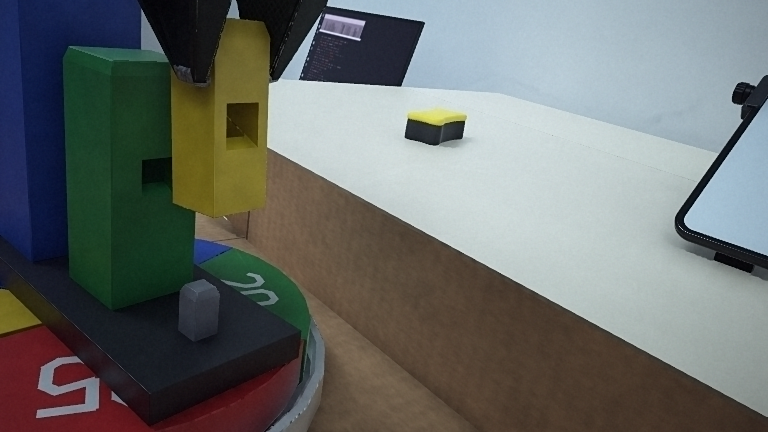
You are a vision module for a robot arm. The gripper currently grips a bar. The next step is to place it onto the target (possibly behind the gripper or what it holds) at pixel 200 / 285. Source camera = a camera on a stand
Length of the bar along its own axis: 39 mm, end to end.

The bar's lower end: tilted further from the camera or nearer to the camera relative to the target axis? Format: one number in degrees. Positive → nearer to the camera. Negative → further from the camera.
4
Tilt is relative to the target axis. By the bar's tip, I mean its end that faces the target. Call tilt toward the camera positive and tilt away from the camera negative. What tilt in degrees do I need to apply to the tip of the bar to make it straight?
-4°
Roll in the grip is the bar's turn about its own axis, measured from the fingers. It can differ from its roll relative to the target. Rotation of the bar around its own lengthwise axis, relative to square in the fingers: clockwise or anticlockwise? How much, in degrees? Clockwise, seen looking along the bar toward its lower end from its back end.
0°
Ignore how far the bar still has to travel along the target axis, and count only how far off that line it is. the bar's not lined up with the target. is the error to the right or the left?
to the right
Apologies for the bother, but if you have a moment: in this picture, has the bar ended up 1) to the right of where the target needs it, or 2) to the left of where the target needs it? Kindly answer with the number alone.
1
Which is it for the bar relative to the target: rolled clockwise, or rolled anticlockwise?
Anticlockwise
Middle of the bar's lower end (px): (219, 205)
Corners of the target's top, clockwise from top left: (181, 283), (203, 277), (218, 286), (196, 293)
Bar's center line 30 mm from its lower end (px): (220, 63)
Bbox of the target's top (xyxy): [181, 277, 218, 293]
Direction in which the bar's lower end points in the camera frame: [-0.08, 0.96, 0.28]
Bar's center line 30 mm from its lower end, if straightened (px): (227, 64)
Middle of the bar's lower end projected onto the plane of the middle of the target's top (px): (215, 285)
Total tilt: 4°
